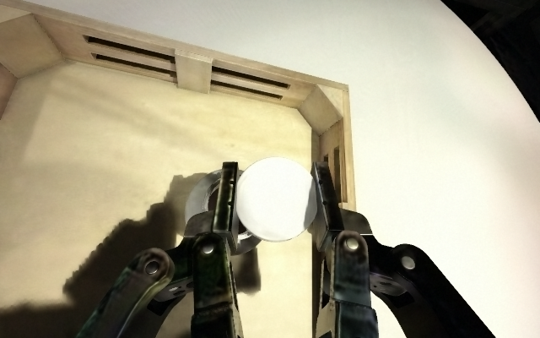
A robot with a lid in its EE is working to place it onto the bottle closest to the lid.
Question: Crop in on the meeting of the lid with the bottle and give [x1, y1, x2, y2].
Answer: [190, 100, 370, 280]
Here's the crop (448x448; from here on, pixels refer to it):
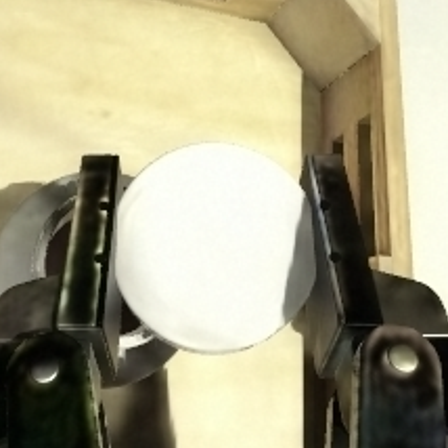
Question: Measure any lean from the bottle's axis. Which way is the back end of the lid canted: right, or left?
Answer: It's canted left.
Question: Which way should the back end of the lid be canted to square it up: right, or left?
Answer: It should be canted right.
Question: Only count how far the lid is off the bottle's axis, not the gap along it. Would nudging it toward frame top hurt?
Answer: Yes
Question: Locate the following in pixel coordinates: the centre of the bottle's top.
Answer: [119, 262]
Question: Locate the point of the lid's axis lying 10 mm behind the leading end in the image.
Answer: [214, 241]
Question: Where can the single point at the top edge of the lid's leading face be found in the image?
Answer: [211, 159]
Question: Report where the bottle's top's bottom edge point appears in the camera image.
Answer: [116, 346]
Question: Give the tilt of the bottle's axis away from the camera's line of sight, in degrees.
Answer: 12°
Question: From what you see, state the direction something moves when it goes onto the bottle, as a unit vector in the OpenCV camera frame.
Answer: [-0.29, 0.27, 0.92]
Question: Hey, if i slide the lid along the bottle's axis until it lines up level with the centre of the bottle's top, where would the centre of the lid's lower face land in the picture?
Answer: [193, 260]
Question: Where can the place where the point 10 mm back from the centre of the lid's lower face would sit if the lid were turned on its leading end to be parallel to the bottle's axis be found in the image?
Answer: [229, 244]
